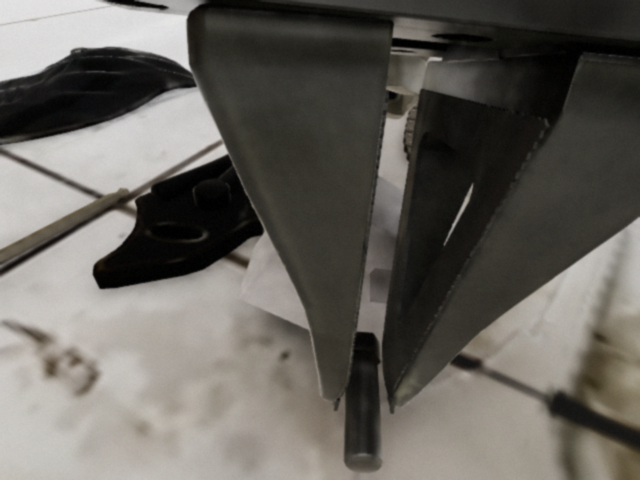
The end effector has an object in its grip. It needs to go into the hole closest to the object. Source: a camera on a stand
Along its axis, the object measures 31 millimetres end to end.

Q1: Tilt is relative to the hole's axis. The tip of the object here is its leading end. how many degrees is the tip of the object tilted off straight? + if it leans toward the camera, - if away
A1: -4°
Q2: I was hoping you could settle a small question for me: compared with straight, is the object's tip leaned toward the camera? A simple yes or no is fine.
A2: No
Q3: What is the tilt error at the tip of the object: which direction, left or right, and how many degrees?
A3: Left, 2°
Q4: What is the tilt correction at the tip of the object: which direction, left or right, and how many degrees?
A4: Right, 2°
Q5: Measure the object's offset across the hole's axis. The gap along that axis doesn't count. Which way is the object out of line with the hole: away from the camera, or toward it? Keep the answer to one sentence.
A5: It is out of line away from the camera.
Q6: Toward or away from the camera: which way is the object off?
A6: Away from the camera
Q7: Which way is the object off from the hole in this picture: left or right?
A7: left
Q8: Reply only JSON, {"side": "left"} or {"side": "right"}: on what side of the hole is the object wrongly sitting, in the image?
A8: {"side": "left"}
